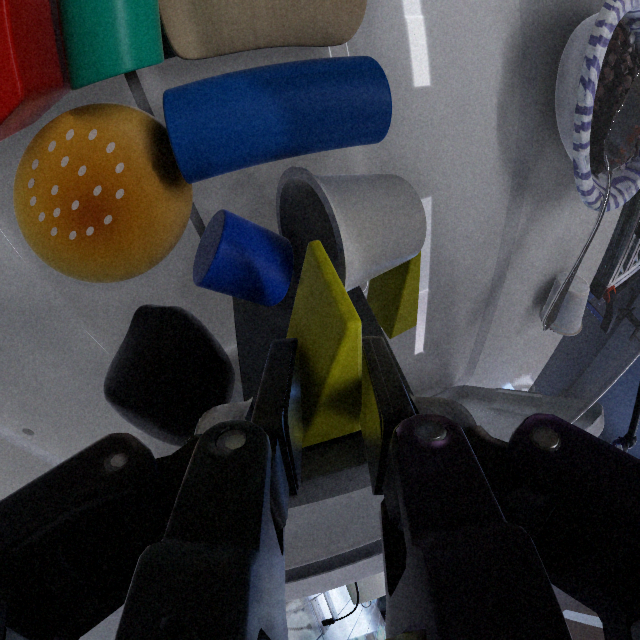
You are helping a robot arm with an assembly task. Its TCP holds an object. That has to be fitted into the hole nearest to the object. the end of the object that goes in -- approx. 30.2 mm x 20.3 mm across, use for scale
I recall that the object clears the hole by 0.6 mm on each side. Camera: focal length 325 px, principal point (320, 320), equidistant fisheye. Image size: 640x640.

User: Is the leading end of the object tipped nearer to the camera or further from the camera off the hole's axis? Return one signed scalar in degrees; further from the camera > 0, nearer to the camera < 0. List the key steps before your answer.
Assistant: If it were straight, the object would be seen about 28° from end-on
It's seen about 30° from end-on
Its tail end leans 30 - 28 = 2° further from the camera, so its leading end points nearer to the camera
So: -2
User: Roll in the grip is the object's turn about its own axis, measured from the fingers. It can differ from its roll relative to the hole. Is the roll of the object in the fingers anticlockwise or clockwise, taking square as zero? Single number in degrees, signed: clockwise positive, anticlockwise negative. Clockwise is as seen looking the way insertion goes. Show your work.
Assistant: Across its leading end, its midline runs from (287, 407) to (347, 389)
Square in the fingers, that would run from (286, 401) to (348, 395)
So it's rolled about 13° anticlockwise
So: -13
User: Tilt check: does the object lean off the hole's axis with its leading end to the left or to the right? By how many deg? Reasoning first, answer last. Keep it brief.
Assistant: Leading end at (317, 398)
30 mm back along its center line: (301, 338)
If it were straight, that would be at (300, 341)
The difference has a component of 1.1 px to the right
At about 4.13 px/mm, that's 1.1 / 4.13 = 0.3 mm
Its tail end leans asin(0.3 / 30) = 1° that way, so its leading end points to the left
So: Left, 1°
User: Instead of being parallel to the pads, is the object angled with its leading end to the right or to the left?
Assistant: Right
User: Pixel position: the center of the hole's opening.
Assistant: (325, 399)
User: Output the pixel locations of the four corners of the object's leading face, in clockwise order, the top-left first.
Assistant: (278, 370), (333, 354), (362, 430), (298, 449)
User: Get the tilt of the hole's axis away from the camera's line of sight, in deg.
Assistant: 28°
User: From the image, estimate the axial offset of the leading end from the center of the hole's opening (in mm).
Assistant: 1.5 mm
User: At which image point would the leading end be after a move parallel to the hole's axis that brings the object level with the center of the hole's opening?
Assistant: (318, 400)
